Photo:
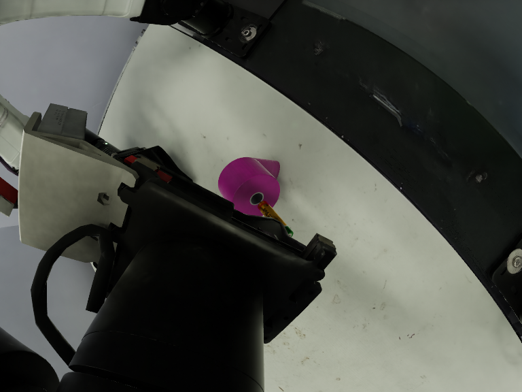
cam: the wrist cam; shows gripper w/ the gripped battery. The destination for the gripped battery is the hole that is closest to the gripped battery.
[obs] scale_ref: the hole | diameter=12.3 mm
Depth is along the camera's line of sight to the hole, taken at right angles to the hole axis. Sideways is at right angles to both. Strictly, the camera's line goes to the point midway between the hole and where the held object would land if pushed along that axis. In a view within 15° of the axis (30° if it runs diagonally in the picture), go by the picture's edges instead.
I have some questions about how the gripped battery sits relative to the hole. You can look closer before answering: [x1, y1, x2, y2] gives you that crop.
[220, 140, 320, 240]
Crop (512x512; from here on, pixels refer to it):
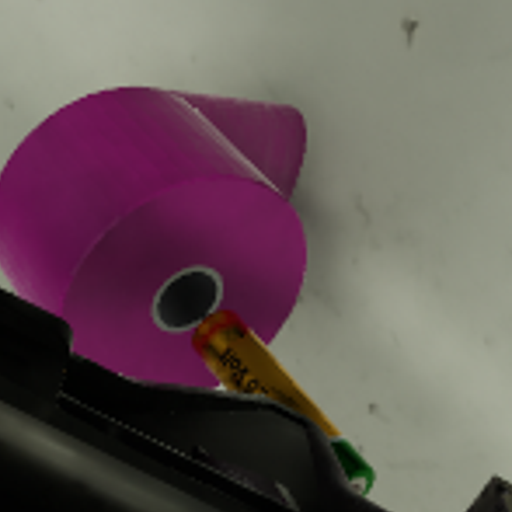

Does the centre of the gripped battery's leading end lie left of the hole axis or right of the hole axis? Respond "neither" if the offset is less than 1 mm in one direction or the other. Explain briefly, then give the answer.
Leading end at [214, 330], hole at [187, 299]
Gap along the axis ≈ 10.2 mm
Pushed straight in, it lands at [188, 298]
Its miss has a component of 1.7 px right
Scale that way ≈ 5.43 px/mm
Offset = 1.7 / 5.43 = 0.3 mm
=> neither

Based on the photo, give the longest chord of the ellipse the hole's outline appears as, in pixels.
67 px

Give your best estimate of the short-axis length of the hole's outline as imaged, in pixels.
46 px

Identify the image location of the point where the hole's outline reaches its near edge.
[172, 281]

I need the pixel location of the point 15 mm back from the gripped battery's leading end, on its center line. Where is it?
[259, 383]

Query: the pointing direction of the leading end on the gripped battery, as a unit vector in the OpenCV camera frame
[-0.50, -0.58, 0.64]

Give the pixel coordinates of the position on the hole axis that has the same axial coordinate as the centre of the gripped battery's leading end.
[213, 332]
